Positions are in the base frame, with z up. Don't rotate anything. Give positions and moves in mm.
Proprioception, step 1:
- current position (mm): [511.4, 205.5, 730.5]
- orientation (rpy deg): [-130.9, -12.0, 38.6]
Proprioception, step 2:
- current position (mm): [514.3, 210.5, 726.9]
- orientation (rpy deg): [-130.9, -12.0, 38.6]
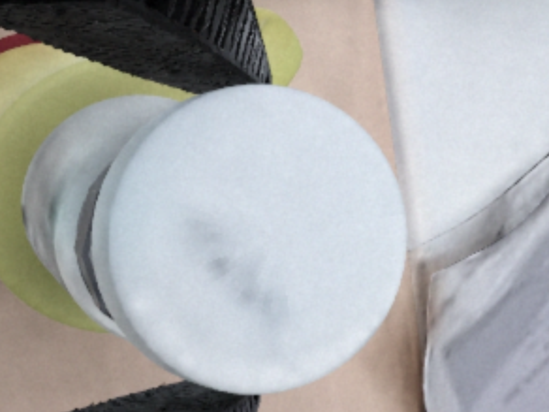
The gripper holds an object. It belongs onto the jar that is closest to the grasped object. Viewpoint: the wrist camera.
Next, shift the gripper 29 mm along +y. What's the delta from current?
[0.0, 29.0, 0.0]

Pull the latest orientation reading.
[-130.9, -12.0, 38.6]
